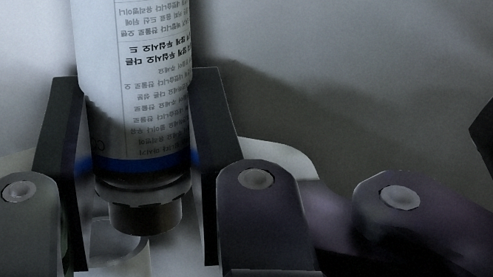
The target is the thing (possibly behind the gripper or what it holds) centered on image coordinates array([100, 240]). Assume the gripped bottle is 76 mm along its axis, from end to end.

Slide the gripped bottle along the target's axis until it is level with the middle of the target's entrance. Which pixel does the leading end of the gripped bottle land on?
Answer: (147, 231)
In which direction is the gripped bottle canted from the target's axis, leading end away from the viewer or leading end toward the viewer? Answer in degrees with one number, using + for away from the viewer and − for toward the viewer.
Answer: 0
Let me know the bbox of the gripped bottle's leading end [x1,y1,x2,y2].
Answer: [109, 200, 182, 237]
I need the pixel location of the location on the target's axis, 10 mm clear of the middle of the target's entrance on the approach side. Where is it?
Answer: (95, 200)
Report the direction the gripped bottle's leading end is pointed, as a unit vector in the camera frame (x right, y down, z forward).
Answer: [0.08, 0.96, 0.28]
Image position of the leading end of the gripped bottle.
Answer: (145, 217)
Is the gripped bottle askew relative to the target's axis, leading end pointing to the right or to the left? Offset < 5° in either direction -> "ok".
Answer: ok
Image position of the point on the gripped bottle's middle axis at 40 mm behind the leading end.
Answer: (132, 46)
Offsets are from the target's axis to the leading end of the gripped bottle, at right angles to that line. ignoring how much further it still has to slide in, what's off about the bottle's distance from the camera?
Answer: it's too far
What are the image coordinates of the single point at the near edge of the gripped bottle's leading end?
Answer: (149, 236)
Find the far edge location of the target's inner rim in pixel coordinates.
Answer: (99, 220)
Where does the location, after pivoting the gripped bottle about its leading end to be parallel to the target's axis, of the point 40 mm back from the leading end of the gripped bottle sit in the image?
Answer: (127, 46)
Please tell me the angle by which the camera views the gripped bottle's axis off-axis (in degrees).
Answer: 60°
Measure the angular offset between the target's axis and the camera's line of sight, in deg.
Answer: 59°
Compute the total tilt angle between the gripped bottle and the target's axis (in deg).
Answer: 2°
